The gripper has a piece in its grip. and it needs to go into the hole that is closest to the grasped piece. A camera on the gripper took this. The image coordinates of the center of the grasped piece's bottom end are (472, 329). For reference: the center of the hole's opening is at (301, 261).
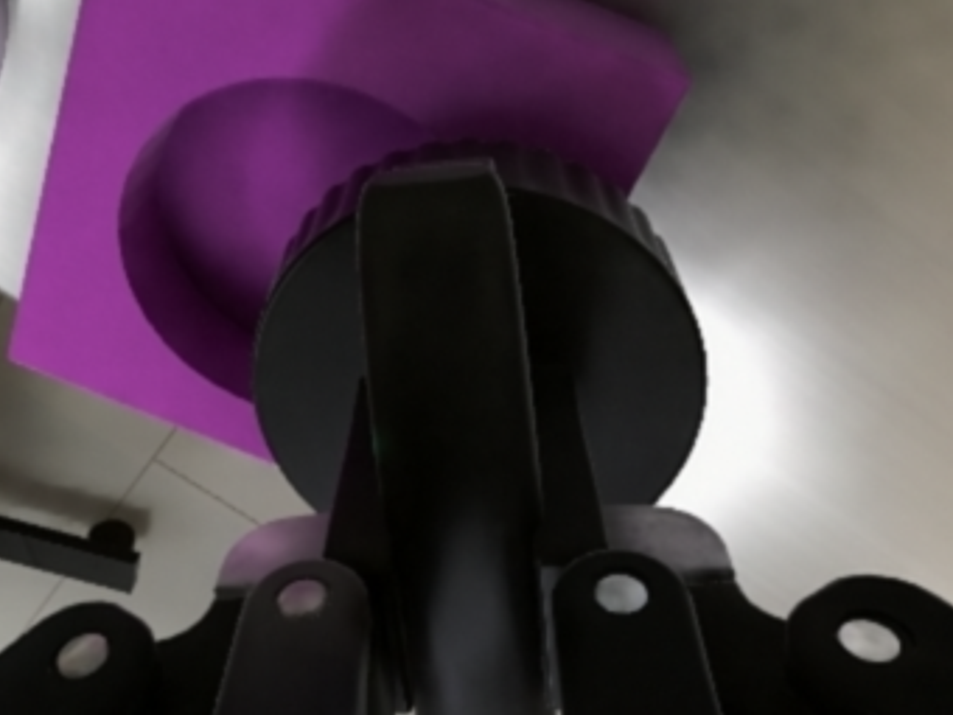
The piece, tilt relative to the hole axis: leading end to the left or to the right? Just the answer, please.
Left
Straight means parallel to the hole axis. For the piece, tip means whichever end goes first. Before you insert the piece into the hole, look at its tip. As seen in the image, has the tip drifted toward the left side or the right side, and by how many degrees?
The left side, 3 degrees
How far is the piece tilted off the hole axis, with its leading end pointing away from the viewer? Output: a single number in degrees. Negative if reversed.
4
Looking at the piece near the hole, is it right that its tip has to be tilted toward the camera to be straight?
Yes
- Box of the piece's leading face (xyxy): [271, 137, 680, 493]
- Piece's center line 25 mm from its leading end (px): (472, 412)
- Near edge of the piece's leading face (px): (537, 142)
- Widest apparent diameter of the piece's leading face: 409 px
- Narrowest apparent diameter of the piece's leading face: 356 px
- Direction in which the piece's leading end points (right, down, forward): [0.09, -0.38, 0.92]
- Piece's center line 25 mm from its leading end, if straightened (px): (461, 418)
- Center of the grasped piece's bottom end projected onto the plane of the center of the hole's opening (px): (476, 297)
